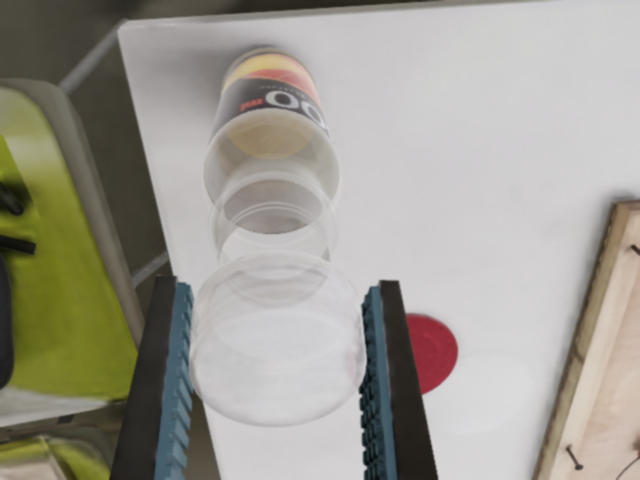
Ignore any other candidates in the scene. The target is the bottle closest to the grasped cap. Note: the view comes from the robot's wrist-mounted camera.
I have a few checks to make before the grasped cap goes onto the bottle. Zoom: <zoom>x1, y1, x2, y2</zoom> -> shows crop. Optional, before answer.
<zoom>120, 160, 390, 430</zoom>
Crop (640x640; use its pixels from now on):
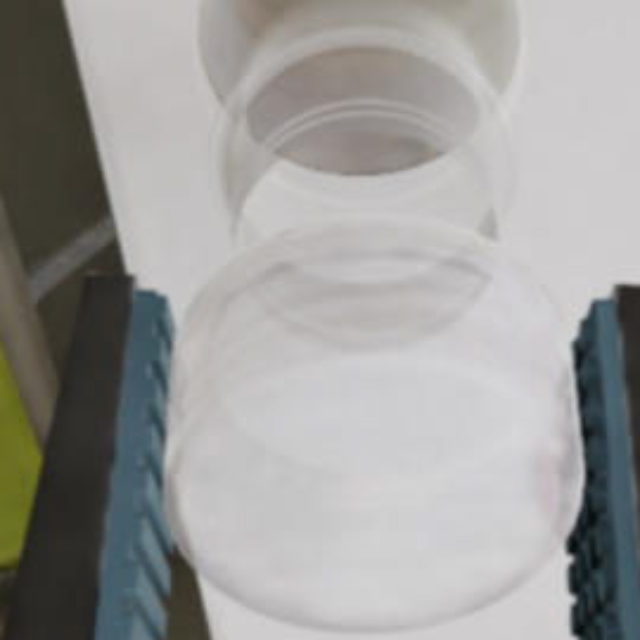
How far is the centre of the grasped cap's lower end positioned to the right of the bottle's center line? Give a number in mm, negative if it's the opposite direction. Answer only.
0.4
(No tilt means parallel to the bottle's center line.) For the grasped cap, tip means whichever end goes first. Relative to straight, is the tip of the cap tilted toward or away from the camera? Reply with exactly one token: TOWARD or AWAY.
TOWARD
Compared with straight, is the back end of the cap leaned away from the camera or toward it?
Away from the camera
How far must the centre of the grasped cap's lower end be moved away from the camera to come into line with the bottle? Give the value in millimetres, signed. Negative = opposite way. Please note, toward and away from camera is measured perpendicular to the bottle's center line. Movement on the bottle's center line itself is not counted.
-0.6
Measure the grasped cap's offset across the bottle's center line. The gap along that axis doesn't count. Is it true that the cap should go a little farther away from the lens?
No
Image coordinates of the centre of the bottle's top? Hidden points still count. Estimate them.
(367, 234)
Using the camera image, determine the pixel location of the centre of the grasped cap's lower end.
(373, 363)
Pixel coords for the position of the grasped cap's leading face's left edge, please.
(172, 370)
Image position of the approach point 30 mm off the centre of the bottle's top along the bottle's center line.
(369, 389)
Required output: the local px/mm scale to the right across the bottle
8.1
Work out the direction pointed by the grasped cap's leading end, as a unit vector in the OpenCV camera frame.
[-0.09, -0.58, 0.81]
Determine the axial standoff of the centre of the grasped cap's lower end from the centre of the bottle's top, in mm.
25.0
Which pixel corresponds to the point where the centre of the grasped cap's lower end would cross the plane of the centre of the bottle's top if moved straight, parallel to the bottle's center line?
(370, 239)
